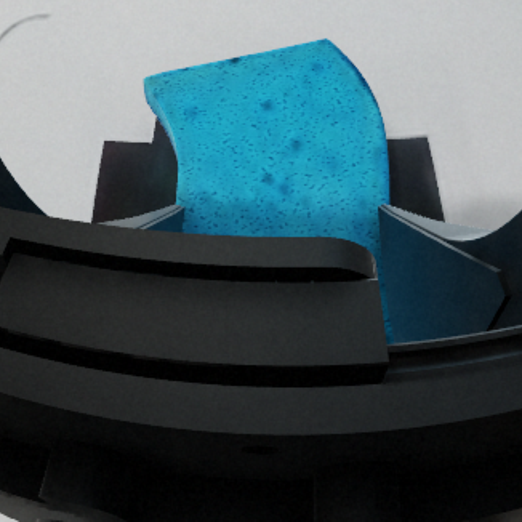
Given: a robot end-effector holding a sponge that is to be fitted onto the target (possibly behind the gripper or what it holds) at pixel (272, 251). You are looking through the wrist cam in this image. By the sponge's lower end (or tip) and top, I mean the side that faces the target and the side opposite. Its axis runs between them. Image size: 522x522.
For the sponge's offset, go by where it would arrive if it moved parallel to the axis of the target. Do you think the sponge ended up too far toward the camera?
Yes
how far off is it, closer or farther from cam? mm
closer, 8.5 mm
